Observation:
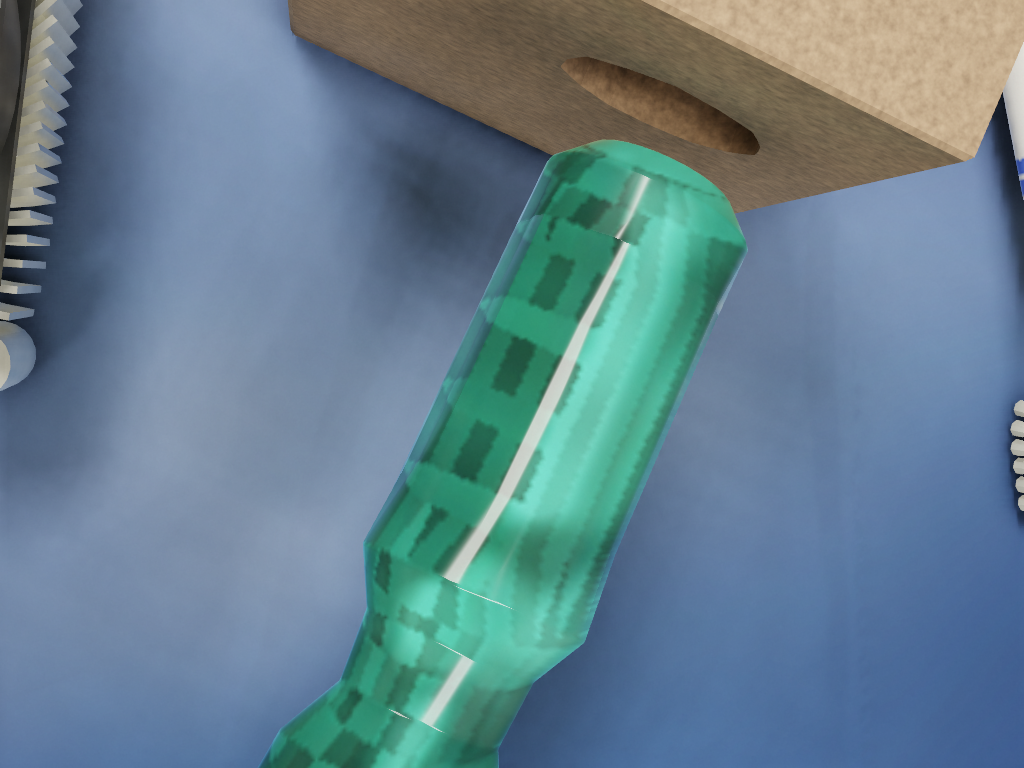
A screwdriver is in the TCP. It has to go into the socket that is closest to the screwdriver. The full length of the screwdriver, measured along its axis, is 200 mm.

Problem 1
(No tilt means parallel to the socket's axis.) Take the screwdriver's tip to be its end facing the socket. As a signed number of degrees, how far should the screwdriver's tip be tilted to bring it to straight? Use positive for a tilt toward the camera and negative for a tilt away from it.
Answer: +8°
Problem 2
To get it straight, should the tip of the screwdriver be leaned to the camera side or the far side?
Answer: Lean it 8° to the camera side.
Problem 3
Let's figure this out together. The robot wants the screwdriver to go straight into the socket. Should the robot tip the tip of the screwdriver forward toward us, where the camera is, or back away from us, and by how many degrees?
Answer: Forward toward us, 8 degrees.
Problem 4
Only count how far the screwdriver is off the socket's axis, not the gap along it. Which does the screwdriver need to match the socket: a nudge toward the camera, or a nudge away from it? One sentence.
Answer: It needs a nudge away from the camera.
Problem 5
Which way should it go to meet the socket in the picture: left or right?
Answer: Left
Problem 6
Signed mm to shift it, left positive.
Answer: 3 mm
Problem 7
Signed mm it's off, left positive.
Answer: -3 mm
